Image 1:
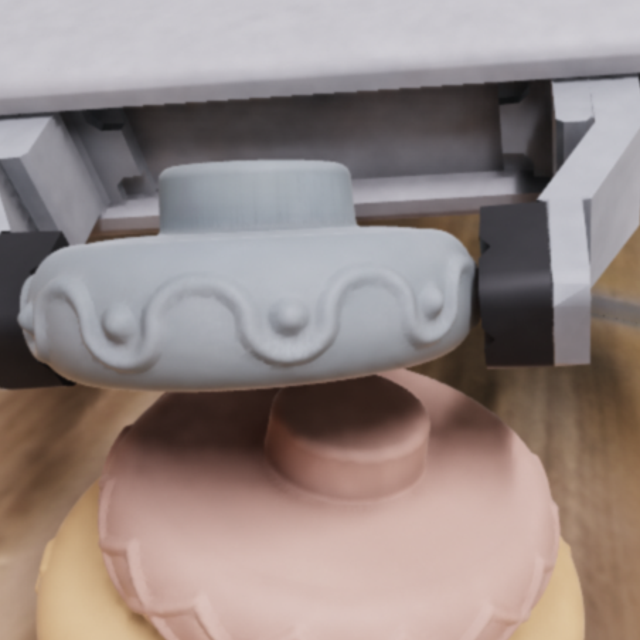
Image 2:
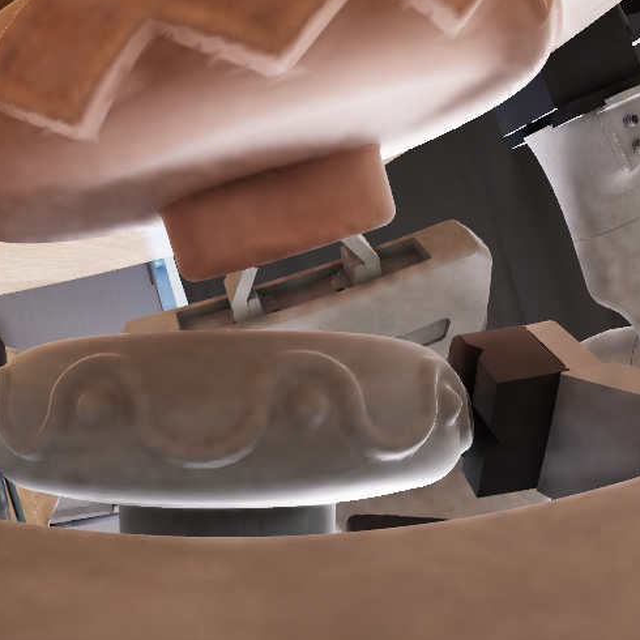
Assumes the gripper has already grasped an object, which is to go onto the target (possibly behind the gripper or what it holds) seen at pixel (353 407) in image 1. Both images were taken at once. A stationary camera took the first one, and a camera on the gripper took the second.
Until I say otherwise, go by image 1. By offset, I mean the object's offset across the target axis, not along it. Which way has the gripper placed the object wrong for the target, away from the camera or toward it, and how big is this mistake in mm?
Toward the camera, 10.1 mm.

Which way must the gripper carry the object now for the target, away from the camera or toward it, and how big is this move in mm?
Away from the camera, 10.1 mm.

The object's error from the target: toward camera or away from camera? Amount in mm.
Toward camera, 10.1 mm.

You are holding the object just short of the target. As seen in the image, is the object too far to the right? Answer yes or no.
No

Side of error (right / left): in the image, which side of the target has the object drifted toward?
Left

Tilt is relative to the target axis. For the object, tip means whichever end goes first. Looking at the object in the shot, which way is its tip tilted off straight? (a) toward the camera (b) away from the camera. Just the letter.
a

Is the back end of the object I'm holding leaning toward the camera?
No.

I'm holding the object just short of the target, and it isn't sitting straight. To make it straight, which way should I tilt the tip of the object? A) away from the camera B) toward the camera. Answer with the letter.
A

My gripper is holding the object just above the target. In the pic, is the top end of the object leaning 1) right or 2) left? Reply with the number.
2

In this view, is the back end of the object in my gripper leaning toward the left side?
Yes
